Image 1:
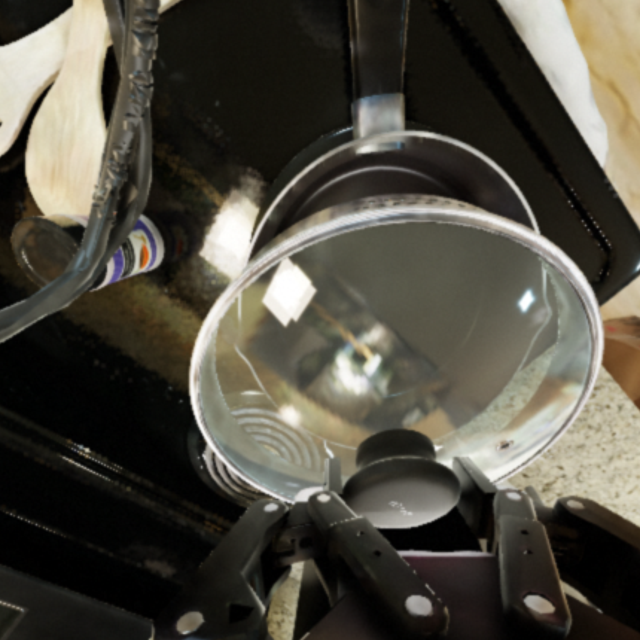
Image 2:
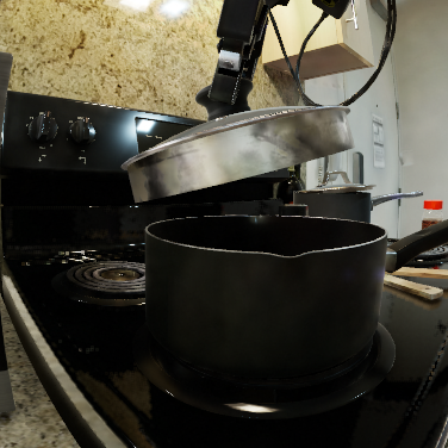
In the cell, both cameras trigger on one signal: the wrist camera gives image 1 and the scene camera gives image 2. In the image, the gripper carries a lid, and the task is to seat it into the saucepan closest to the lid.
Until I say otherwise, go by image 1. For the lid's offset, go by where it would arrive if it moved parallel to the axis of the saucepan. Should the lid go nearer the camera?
Yes

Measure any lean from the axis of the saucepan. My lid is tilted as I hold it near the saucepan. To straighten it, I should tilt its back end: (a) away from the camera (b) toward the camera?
b

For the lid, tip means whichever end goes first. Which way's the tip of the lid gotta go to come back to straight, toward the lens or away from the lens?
Away

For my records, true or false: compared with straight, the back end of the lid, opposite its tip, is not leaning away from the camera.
False

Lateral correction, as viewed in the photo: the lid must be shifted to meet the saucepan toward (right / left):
Right

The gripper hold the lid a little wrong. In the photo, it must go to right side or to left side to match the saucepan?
Right side
